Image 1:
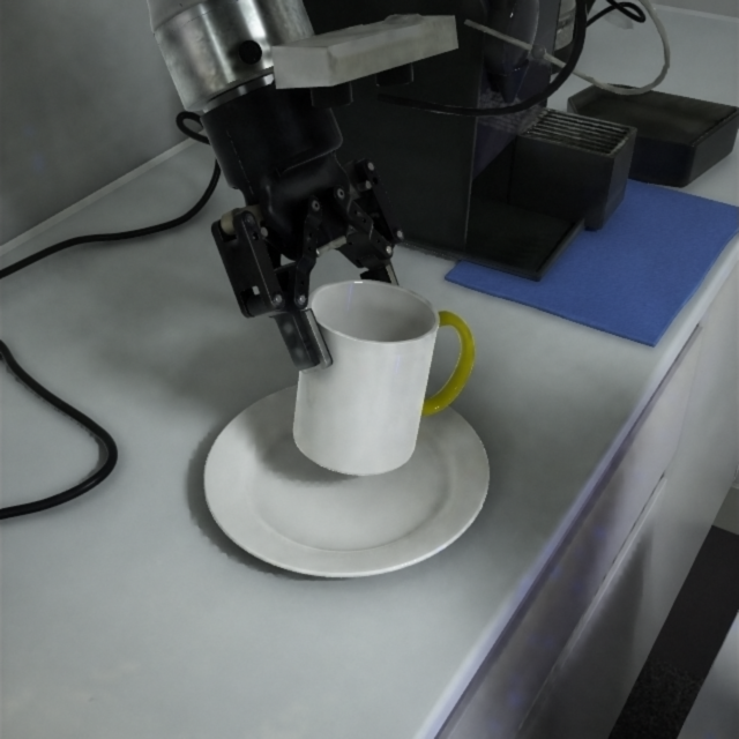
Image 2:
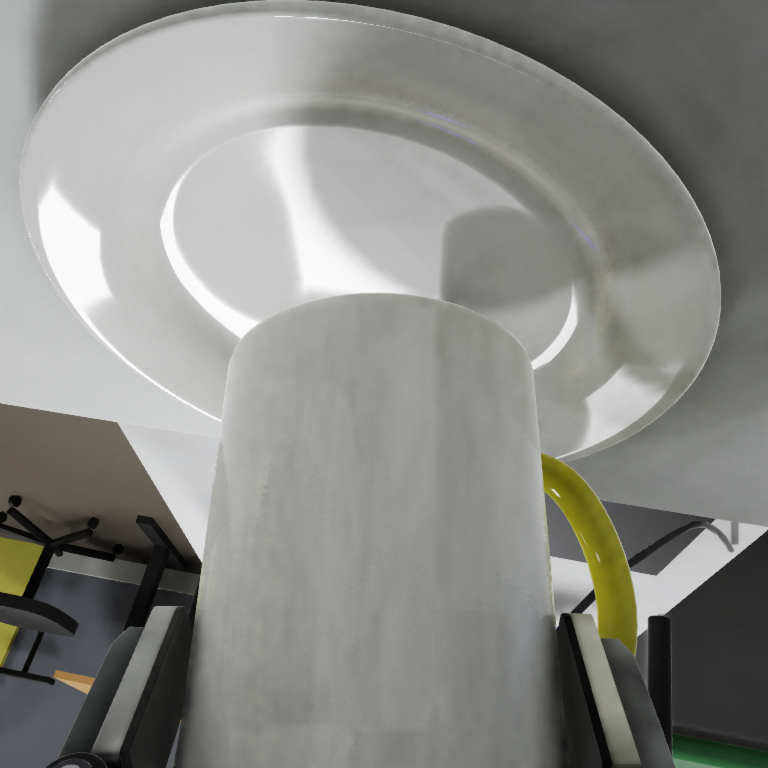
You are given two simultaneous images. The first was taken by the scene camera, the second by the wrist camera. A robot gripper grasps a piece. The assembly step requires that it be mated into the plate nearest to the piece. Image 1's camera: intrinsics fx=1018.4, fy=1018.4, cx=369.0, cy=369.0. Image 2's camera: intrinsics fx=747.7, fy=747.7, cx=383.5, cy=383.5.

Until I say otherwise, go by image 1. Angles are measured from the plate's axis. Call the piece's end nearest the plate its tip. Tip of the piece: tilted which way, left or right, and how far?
8° to the left
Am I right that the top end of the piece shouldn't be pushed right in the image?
Yes
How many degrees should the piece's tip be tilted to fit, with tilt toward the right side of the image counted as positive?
8°
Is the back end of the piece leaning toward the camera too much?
No
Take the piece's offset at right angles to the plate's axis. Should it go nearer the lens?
Yes
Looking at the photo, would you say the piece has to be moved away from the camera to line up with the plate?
No
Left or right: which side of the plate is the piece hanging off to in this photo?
right
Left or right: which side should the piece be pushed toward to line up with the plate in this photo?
left
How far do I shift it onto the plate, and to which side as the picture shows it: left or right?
5 mm to the left
